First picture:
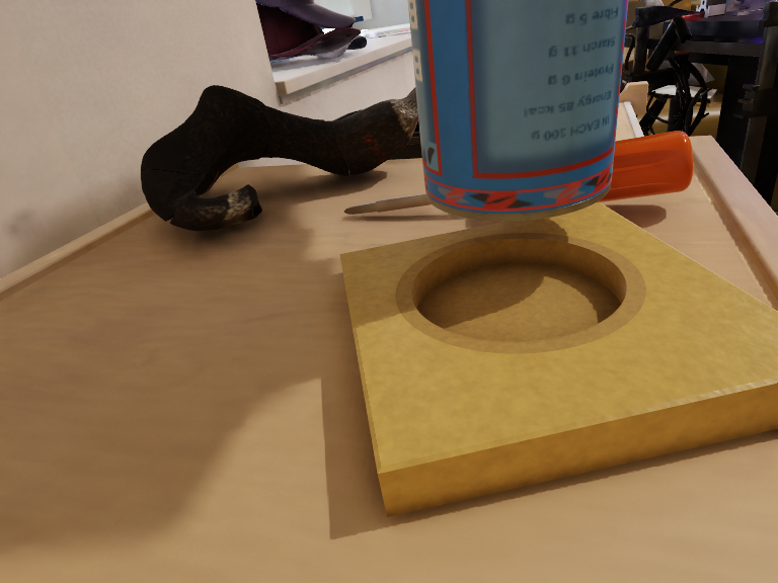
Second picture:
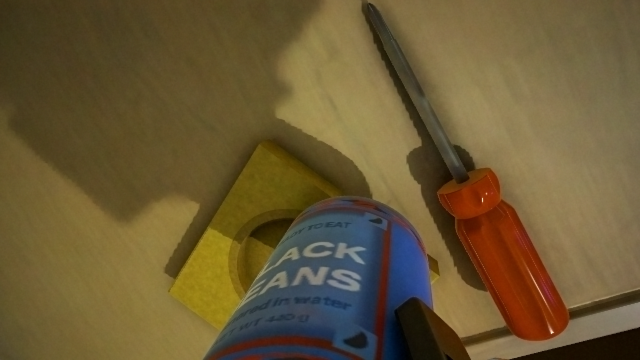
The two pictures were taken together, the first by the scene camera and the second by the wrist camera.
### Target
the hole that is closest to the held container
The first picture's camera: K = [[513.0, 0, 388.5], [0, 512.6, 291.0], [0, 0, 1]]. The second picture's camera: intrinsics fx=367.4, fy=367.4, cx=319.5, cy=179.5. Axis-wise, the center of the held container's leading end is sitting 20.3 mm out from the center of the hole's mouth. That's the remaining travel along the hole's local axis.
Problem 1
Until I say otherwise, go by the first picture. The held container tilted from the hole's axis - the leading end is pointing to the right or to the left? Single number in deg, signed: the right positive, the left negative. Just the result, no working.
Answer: -1.2
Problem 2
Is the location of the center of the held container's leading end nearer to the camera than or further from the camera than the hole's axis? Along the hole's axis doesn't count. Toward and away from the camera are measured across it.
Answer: Further
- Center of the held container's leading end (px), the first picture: (514, 186)
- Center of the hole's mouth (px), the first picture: (513, 281)
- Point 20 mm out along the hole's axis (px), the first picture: (511, 230)
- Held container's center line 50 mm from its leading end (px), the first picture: (514, 55)
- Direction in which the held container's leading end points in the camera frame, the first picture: [0.13, 0.86, 0.50]
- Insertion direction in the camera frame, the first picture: [0.14, 0.86, 0.48]
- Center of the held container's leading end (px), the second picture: (352, 262)
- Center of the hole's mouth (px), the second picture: (294, 275)
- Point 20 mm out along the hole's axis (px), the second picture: (284, 294)
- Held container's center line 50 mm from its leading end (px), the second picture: (335, 331)
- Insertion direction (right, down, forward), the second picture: [0.22, -0.30, 0.93]
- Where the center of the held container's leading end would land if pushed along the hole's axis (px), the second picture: (357, 244)
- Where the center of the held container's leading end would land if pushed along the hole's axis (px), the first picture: (515, 231)
